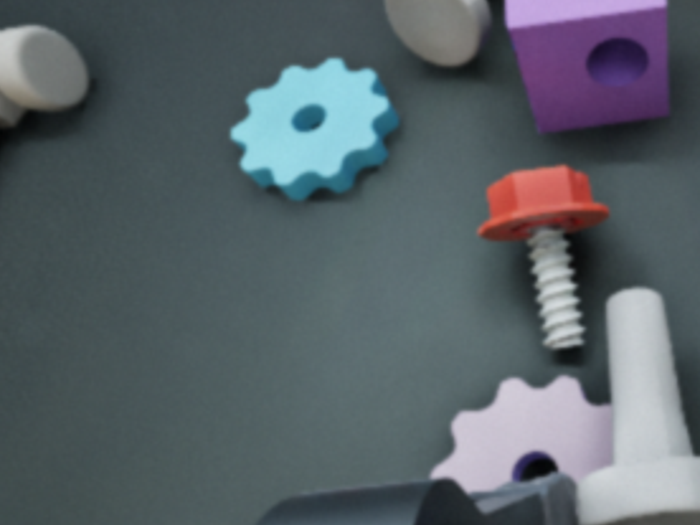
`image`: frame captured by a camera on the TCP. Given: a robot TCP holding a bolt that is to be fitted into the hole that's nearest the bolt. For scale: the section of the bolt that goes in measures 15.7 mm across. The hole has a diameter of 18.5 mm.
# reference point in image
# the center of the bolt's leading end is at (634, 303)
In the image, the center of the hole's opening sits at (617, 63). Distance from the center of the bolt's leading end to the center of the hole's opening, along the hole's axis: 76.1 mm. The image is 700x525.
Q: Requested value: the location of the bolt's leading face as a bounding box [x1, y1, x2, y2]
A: [605, 287, 663, 318]
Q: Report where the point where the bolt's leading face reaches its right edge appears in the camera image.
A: (663, 299)
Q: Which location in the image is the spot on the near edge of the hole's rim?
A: (614, 38)
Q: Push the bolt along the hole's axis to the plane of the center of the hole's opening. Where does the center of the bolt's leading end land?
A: (606, 75)
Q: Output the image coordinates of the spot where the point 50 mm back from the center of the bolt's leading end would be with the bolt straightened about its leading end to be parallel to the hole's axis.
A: (659, 511)
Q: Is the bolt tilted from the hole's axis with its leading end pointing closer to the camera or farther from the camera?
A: farther
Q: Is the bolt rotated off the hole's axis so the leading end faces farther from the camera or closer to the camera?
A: farther
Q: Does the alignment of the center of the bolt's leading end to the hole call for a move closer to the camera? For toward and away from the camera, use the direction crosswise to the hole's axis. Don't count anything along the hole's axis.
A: yes
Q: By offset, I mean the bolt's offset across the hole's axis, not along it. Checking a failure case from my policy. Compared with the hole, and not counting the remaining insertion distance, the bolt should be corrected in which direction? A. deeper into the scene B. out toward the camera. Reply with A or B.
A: B
